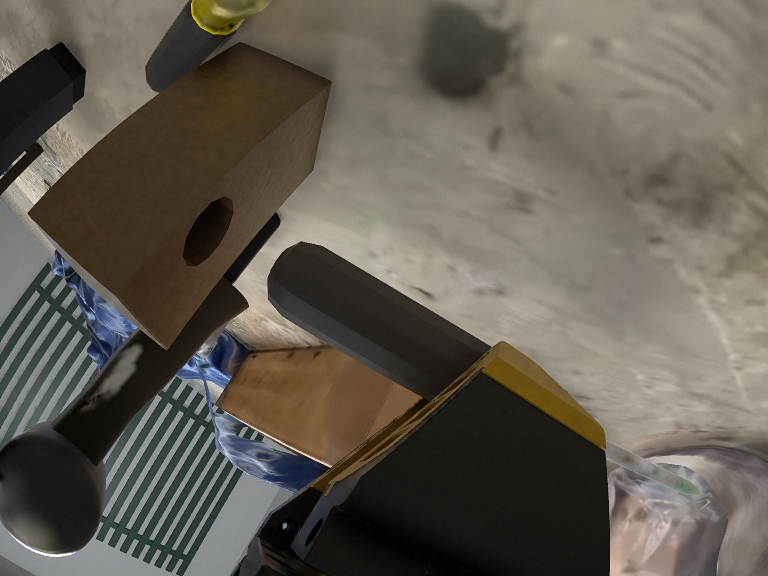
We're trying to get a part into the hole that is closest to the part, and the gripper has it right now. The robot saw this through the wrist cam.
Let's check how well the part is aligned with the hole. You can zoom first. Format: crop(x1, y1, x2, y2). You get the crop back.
crop(120, 50, 520, 450)
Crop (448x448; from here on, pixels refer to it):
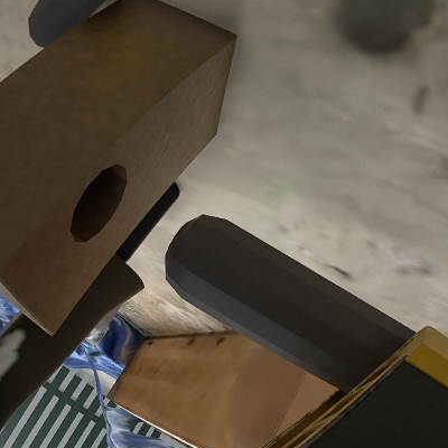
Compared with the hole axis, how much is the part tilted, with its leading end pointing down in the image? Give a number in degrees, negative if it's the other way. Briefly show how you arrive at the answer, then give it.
Leading end at [176, 241]
50 mm back along its center line: [341, 337]
If it were straight, that would be at [340, 340]
The difference has a component of 2.6 px up in the image
At about 3.81 px/mm, that's 2.6 / 3.81 = 0.7 mm
Its rear end leans asin(0.7 / 50) = 1° that way, so its leading end points down in the image
Answer: 1
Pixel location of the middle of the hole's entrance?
[100, 204]
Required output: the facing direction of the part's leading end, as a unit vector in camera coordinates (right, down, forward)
[-0.86, -0.50, -0.03]
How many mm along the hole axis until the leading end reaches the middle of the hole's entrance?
25.7 mm
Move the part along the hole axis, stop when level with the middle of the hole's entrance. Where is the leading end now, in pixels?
[102, 194]
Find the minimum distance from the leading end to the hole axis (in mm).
3.4 mm
